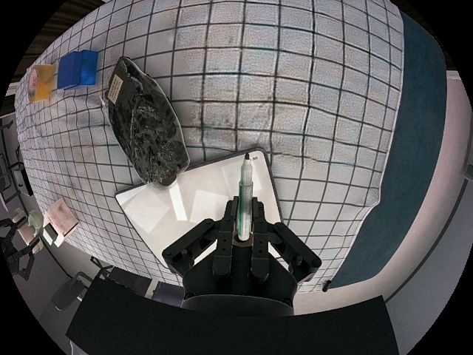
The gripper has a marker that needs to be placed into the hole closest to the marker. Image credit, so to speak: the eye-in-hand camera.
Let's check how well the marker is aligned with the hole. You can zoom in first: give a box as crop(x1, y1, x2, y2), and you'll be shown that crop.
crop(200, 180, 300, 280)
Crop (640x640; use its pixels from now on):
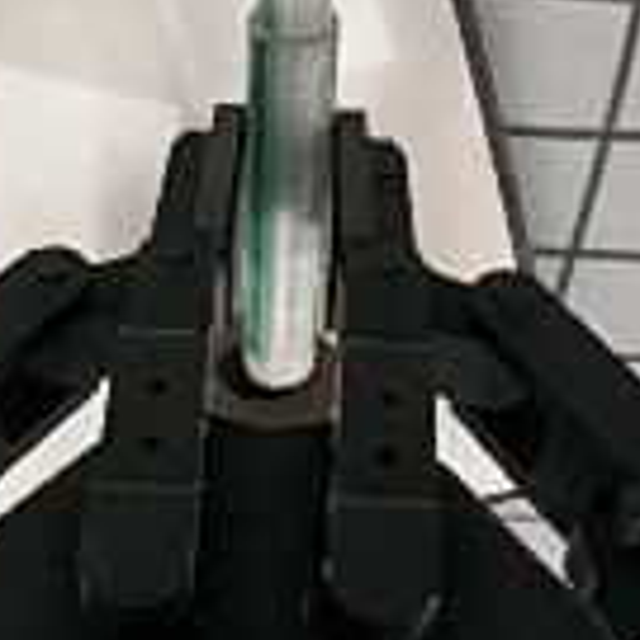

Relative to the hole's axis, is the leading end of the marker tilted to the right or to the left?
right

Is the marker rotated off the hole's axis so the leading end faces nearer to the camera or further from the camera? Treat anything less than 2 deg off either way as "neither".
further

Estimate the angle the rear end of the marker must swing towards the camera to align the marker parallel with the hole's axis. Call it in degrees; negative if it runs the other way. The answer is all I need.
-6
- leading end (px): [278, 363]
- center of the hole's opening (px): [260, 371]
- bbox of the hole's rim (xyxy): [217, 342, 302, 401]
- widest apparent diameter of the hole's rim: 86 px
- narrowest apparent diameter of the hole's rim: 59 px
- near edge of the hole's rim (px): [254, 400]
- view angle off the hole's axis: 45 deg
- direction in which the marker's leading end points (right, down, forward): [0.00, 0.86, 0.51]
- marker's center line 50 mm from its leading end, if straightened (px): [308, 178]
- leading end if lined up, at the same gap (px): [262, 356]
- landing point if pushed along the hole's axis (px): [275, 378]
